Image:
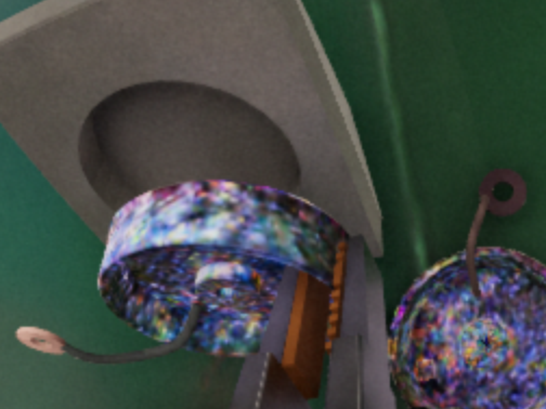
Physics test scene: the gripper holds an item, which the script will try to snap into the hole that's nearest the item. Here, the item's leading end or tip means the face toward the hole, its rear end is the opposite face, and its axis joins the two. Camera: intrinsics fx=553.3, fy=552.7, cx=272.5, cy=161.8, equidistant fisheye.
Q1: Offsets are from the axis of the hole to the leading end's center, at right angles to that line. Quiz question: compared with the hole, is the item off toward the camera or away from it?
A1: Toward it

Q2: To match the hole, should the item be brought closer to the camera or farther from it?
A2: Farther

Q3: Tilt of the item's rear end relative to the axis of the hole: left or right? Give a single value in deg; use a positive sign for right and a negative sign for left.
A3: 2

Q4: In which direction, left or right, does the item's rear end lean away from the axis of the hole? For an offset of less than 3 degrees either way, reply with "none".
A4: none

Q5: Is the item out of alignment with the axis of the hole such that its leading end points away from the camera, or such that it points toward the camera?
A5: Toward

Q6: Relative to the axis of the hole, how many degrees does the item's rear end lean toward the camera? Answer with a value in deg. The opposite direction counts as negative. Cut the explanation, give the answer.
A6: -4
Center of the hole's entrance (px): (186, 173)
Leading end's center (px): (232, 252)
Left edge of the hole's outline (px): (77, 149)
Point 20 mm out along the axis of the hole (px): (174, 217)
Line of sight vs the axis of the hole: 47 degrees
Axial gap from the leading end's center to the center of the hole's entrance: 34 mm
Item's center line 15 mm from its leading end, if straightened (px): (225, 294)
